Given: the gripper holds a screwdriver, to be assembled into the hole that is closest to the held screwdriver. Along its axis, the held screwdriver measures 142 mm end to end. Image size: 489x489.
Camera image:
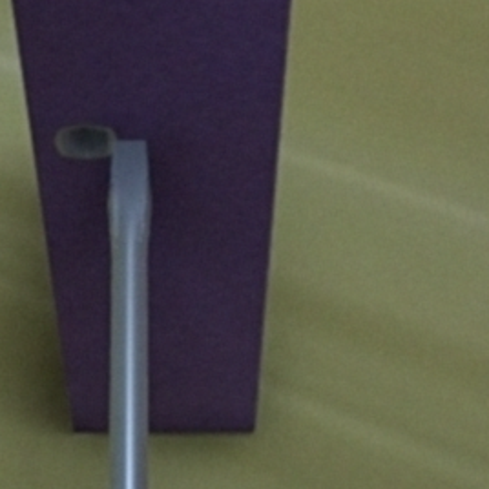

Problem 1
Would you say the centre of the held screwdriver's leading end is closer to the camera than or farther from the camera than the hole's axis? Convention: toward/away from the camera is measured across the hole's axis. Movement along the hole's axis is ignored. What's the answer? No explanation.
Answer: closer
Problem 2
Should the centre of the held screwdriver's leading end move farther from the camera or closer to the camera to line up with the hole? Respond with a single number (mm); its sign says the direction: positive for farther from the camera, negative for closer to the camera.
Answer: 3
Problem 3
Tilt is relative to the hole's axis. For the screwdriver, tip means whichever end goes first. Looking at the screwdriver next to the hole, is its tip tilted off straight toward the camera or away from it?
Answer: Its tip is tilted off toward the camera.
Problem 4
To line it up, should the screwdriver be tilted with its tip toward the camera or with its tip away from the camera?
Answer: Tilt it 6.0° with its tip away from the camera.
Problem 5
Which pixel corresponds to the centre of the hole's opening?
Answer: [86, 142]
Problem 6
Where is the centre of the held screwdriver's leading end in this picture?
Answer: [129, 142]
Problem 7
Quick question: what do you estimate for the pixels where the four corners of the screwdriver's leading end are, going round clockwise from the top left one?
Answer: [112, 140], [146, 139], [147, 144], [113, 145]
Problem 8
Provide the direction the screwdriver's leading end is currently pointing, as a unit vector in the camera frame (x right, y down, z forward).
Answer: [0.00, -0.80, 0.60]
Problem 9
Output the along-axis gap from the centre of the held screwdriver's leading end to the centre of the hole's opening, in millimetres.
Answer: 2 mm
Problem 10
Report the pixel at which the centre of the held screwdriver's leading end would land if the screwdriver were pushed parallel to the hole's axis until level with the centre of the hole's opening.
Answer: [130, 126]
